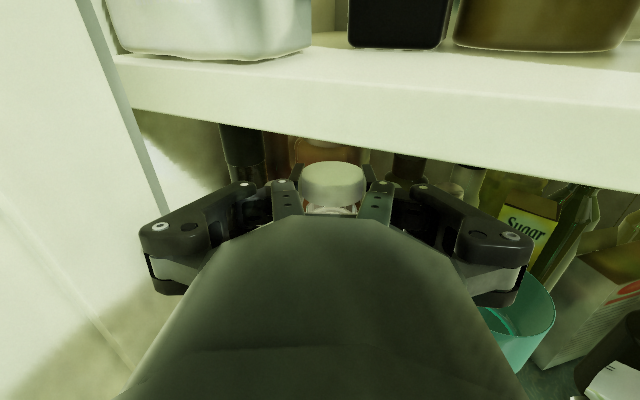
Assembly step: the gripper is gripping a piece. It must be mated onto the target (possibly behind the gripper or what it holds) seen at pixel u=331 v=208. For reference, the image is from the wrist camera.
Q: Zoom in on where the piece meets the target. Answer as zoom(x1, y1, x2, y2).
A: zoom(280, 140, 380, 240)
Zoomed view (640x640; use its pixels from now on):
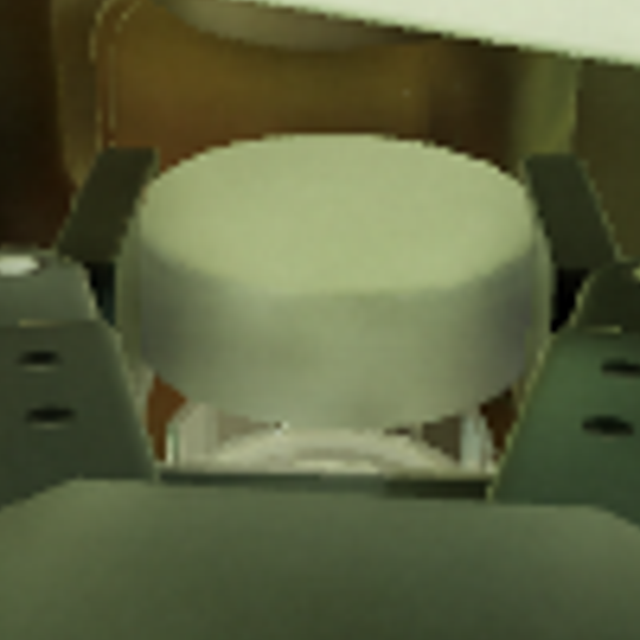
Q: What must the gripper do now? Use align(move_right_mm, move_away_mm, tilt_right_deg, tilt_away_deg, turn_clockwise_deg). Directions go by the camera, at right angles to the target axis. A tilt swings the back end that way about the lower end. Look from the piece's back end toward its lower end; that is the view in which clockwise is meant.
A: align(-0.2, 0.2, 0, -5, 0)
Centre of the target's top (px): [330, 438]
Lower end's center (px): [334, 330]
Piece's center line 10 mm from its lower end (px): [337, 240]
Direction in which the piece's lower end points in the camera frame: [0.00, 0.88, 0.48]
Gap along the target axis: 13.4 mm
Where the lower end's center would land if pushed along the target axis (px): [332, 439]
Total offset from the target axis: 0.3 mm
